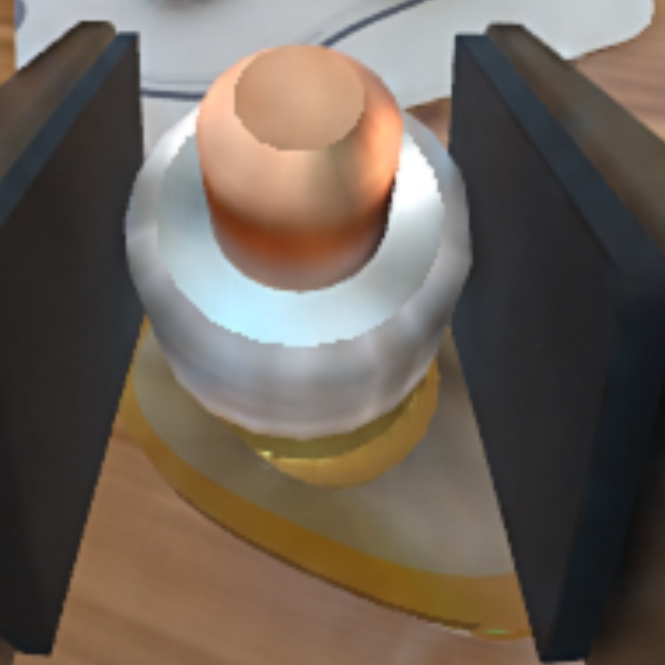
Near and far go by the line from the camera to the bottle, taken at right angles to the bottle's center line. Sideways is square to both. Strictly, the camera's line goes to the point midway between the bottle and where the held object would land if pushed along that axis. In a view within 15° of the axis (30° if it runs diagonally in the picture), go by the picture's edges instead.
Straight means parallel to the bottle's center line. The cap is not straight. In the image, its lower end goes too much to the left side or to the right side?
left
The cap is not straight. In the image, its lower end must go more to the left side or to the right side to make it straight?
right
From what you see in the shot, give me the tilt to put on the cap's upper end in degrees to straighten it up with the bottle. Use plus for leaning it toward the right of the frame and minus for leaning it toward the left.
-11.2°
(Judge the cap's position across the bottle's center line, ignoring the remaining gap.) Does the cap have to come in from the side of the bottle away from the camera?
Yes
